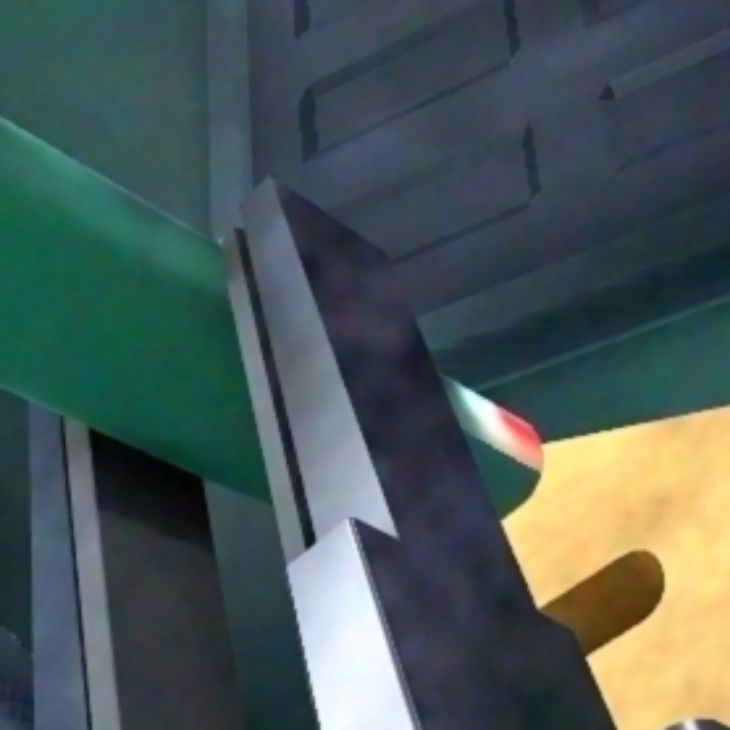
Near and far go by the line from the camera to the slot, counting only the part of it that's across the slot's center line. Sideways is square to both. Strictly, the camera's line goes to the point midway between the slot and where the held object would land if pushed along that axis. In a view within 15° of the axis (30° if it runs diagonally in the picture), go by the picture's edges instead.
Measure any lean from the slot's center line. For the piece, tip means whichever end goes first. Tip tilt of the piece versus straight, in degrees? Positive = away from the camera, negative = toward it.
+12.1°
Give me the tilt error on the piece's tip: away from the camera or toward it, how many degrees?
Away from the camera, 12.1°
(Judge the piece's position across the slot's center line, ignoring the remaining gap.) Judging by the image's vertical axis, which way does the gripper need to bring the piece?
Down
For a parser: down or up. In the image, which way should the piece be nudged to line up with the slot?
down
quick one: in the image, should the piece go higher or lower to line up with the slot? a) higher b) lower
b
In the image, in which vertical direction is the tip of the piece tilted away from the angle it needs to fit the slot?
Up
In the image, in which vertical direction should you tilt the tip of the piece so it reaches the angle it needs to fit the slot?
Down
